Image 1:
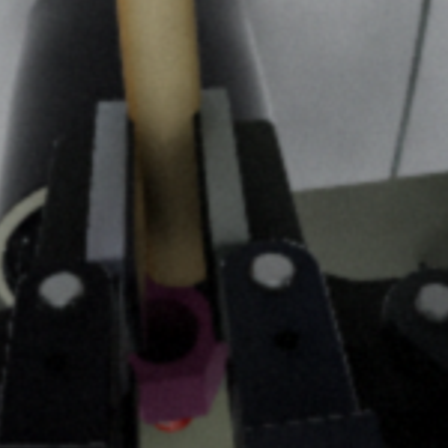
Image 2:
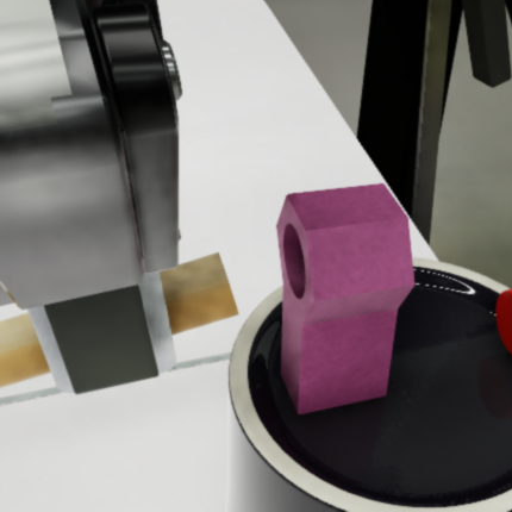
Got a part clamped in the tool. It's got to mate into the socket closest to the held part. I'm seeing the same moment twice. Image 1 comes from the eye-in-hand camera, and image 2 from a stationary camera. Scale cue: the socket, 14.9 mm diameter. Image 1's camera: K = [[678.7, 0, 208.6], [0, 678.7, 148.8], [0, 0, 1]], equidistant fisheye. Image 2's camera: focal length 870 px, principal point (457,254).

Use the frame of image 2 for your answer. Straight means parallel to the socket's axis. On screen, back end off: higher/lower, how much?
Lower, 9°

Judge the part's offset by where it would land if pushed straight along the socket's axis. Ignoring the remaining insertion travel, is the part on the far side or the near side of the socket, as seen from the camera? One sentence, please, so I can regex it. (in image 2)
It is on the far side.

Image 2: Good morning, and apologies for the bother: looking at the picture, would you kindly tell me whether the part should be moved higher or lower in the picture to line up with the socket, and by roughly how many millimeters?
Higher, by 2.5 mm

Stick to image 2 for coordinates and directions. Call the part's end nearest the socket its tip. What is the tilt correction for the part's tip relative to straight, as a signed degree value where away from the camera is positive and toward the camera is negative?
+9°
